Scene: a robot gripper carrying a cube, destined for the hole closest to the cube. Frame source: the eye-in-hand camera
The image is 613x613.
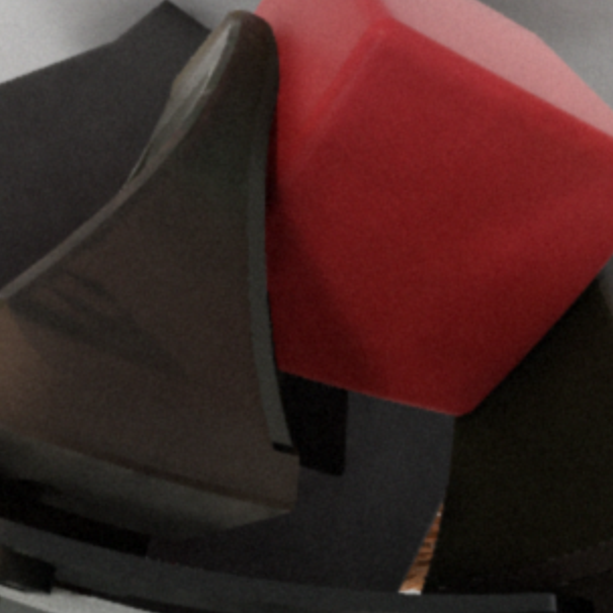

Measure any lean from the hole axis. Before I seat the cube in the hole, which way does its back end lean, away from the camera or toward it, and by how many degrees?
Away from the camera, by 8.1 degrees.
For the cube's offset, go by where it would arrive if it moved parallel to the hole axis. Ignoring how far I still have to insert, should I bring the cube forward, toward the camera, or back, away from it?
I should bring it back.
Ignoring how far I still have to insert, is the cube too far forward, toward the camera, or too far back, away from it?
It's too far forward.
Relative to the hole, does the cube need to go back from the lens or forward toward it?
Back from the lens, 2 mm.
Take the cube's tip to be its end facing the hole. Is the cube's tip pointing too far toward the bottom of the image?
Yes
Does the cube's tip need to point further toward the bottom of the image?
No
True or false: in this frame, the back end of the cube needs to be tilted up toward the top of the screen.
False
